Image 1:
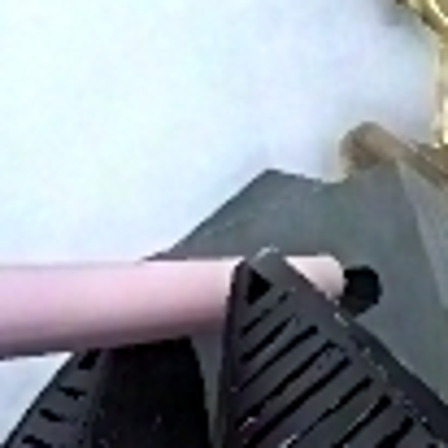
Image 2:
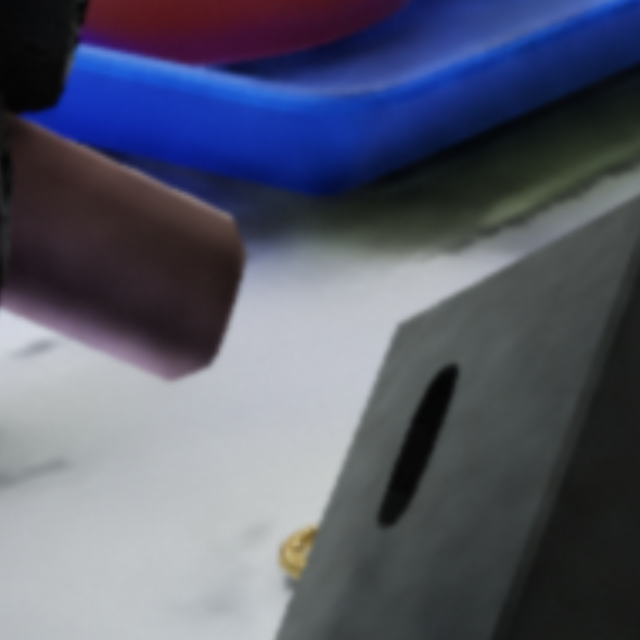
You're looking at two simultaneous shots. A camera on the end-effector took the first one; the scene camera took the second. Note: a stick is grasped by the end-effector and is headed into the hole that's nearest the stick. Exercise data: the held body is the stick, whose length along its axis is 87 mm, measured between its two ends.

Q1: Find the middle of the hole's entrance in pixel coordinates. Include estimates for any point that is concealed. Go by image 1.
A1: (335, 298)

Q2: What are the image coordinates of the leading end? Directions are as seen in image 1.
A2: (304, 289)

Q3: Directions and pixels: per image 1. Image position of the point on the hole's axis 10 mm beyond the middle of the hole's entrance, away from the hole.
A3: (307, 290)

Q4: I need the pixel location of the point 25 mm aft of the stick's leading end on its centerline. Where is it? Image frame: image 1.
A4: (196, 300)

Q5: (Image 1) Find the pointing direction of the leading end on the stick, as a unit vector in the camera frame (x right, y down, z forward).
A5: [0.43, 0.14, 0.89]

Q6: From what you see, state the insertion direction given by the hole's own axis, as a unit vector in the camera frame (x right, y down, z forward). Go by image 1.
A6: [0.38, 0.30, 0.88]

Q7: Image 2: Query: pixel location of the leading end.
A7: (222, 308)

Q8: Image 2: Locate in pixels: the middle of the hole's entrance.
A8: (418, 445)

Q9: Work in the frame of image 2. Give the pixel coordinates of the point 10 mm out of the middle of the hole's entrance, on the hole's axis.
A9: (292, 382)

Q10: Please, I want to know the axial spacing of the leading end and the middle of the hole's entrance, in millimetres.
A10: 16.8

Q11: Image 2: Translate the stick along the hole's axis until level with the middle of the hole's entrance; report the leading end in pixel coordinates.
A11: (436, 417)

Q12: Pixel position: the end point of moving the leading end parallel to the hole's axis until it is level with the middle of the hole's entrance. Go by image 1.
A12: (352, 304)

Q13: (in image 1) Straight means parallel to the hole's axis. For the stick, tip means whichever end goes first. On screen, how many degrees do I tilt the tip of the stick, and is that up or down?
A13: 9°, down

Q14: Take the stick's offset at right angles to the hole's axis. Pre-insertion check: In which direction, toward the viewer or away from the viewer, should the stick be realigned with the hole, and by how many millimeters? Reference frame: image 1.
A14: Away from the viewer, 2.4 mm

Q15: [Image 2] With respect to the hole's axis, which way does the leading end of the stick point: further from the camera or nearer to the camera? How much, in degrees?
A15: 9 degrees further
